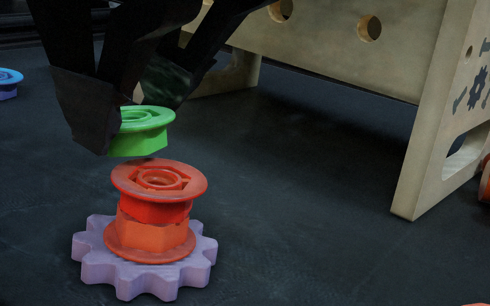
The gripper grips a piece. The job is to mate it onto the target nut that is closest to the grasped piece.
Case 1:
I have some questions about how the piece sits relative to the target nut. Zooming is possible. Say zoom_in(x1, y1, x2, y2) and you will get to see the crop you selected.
zoom_in(0, 16, 290, 306)
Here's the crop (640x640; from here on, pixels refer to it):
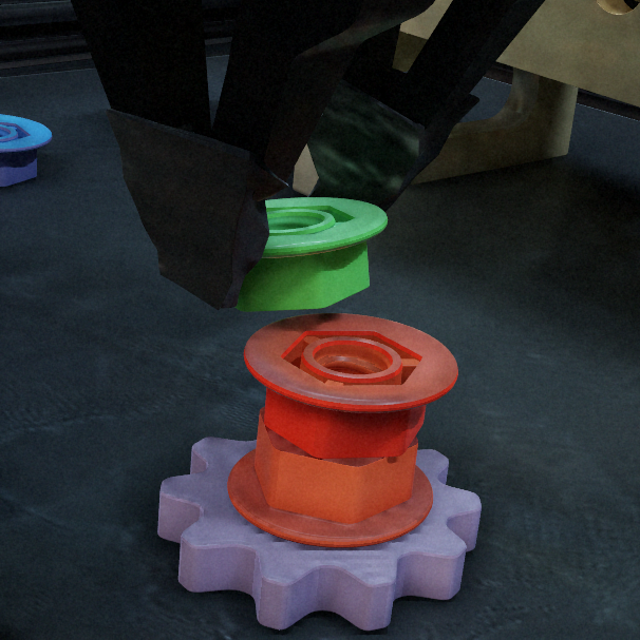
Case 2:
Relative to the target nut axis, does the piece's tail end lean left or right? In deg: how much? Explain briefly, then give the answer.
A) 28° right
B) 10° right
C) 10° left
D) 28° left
Bottom at (293, 289)
10 mm back along its center line: (287, 234)
If it were straight, that would be at (298, 236)
The difference has a component of 10.6 px left
At about 5.91 px/mm, that's 10.6 / 5.91 = 1.8 mm
Its tail end leans asin(1.8 / 10) = 10° that way, so its bottom points right
Final answer: C
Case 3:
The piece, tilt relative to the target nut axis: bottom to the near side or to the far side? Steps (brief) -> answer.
If it were straight, the piece would be seen about 68° from end-on
It's seen about 73° from end-on
Its tail end leans 73 - 68 = 5° to the far side, so its bottom points to the near side
Final answer: near side
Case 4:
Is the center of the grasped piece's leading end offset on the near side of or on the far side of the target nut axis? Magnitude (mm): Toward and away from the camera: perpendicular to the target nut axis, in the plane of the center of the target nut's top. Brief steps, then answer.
Bottom at (293, 289), target nut at (353, 353)
Gap along the axis ≈ 2.5 mm
Pushed straight on, it lands at (291, 302)
Its miss has a component of 44.3 px to the far side
Scale that way ≈ 2.37 px/mm
Offset = 44.3 / 2.37 = 18.7 mm
Final answer: far side, 18.7 mm
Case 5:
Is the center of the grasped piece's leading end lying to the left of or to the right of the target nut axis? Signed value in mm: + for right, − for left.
-11.1
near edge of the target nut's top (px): (351, 401)
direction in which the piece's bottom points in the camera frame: [0.03, 0.95, 0.31]
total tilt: 11°
